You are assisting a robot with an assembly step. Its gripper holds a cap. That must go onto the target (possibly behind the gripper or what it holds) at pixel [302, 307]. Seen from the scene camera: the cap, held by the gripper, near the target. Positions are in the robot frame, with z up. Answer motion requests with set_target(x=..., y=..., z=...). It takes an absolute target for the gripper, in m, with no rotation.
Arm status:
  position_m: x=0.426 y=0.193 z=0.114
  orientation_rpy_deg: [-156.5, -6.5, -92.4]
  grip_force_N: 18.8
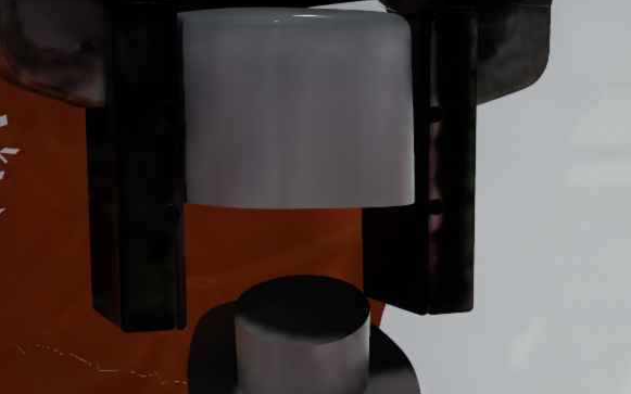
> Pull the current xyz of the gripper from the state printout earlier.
x=0.426 y=0.193 z=0.114
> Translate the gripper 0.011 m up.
set_target(x=0.426, y=0.193, z=0.125)
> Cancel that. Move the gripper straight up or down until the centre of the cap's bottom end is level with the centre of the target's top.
set_target(x=0.426, y=0.193, z=0.096)
